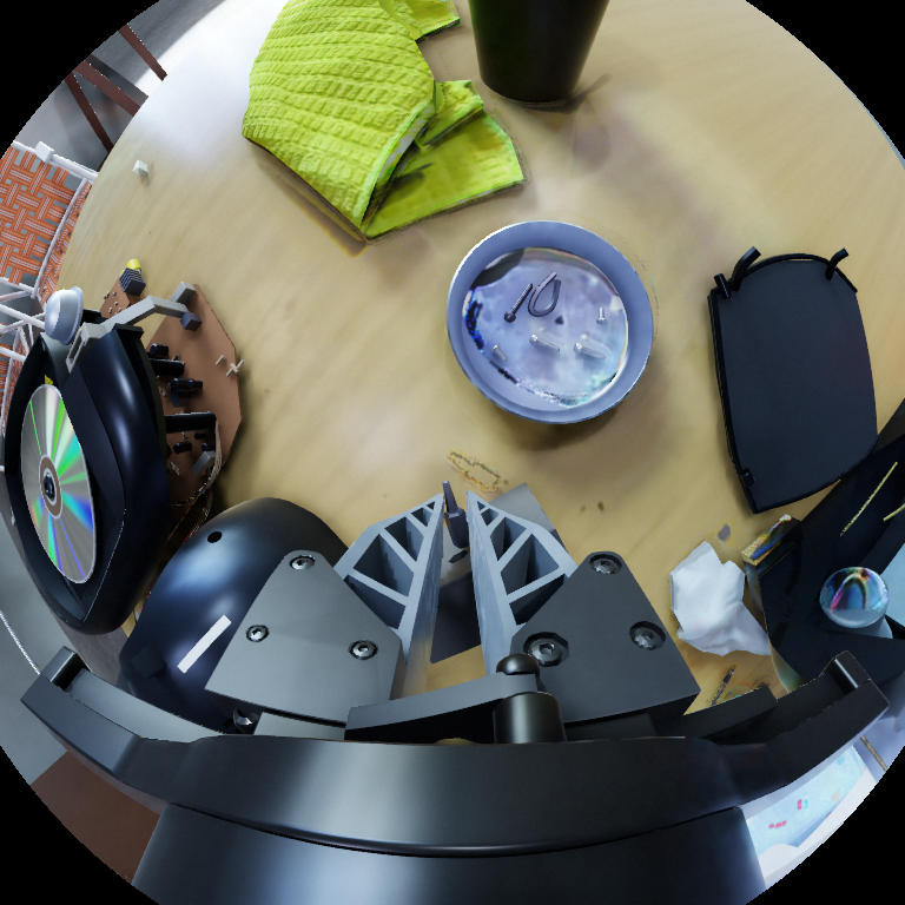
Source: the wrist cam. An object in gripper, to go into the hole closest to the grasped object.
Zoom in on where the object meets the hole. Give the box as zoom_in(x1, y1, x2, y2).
zoom_in(380, 470, 500, 590)
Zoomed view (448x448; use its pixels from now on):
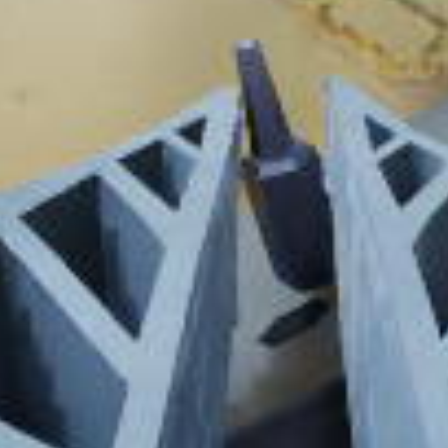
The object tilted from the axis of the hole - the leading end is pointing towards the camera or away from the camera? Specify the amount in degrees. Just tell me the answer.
away, 16 degrees
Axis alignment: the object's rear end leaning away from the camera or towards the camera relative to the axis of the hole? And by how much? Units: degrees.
towards, 16 degrees
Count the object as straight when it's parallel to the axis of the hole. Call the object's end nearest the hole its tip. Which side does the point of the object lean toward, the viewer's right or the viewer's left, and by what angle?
The viewer's left, 11°
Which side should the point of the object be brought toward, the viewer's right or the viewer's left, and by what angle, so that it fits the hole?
The viewer's right, 11°
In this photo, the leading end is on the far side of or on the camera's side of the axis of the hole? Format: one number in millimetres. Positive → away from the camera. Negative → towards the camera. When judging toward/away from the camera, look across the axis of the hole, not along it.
1
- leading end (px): (315, 274)
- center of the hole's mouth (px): (294, 322)
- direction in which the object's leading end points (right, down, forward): [0.28, 0.91, 0.31]
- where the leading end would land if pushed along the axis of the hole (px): (328, 296)
